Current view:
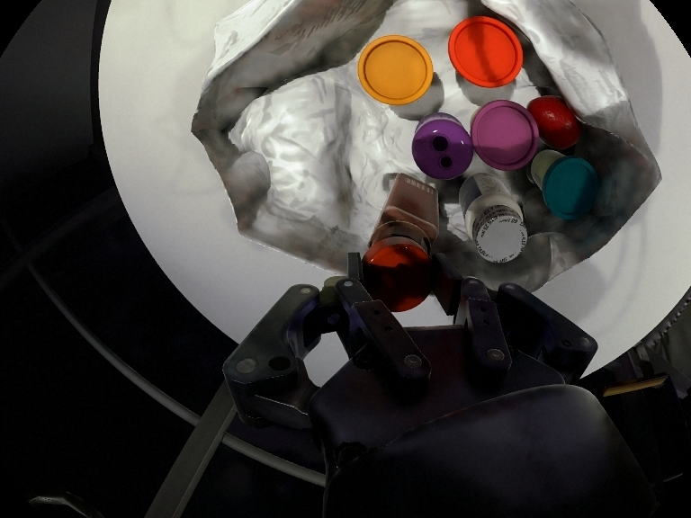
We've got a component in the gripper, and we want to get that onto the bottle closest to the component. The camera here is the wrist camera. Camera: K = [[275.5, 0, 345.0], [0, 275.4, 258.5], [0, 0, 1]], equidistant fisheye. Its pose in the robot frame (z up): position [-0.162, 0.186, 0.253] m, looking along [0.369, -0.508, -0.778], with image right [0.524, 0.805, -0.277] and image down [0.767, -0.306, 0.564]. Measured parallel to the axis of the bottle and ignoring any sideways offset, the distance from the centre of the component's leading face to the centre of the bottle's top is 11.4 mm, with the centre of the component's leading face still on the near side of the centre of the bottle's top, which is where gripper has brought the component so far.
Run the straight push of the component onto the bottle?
No. Swing the component's rear end 14.5 deg left and 17.3 deg farther from the camera, pivoting on its leading end. Then slide it straight on.

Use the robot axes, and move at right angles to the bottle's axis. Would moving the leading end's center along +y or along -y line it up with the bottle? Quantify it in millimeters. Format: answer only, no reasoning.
0.2 mm +y

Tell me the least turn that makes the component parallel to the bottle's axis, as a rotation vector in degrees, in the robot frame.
[22, 5, 0]

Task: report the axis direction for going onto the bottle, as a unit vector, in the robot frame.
[0.00, 0.00, -1.00]

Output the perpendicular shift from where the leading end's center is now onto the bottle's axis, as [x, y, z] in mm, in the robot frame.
[-0.4, 0.2, 0.0]

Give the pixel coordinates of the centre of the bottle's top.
[397, 259]

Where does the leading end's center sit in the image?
[395, 270]

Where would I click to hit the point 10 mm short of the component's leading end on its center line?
[398, 277]

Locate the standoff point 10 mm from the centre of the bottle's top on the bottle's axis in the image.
[395, 268]

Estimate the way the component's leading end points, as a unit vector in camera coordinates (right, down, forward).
[0.00, -0.35, 0.94]

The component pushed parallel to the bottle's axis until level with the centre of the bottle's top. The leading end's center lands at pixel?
[397, 260]

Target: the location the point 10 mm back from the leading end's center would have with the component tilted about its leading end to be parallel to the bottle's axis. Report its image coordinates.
[392, 281]

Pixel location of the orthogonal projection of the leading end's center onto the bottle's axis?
[395, 270]
